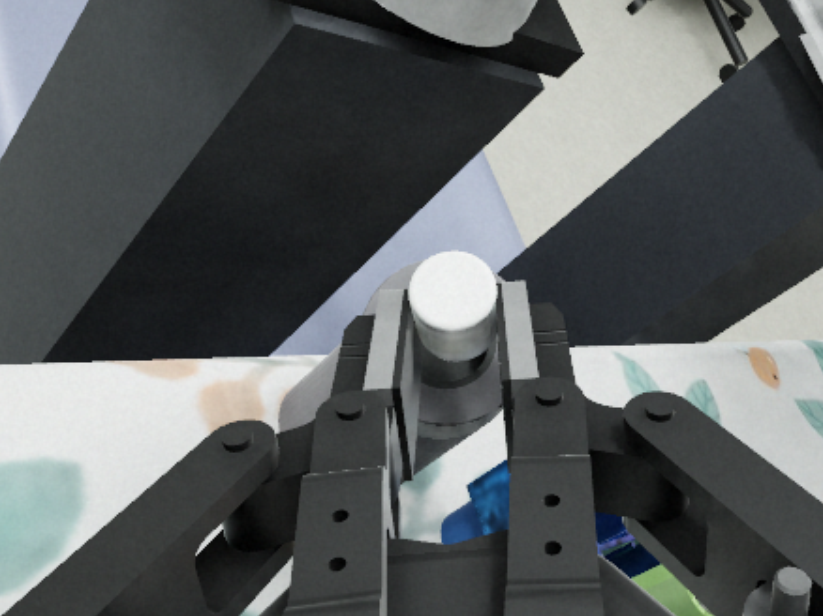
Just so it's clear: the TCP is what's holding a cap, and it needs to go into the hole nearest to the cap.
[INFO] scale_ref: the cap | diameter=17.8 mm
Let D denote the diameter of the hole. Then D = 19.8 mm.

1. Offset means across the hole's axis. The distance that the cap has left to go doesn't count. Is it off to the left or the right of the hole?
right
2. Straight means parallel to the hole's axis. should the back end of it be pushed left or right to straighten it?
right
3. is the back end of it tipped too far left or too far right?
left
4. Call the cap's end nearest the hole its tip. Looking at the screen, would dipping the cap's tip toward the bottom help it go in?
No
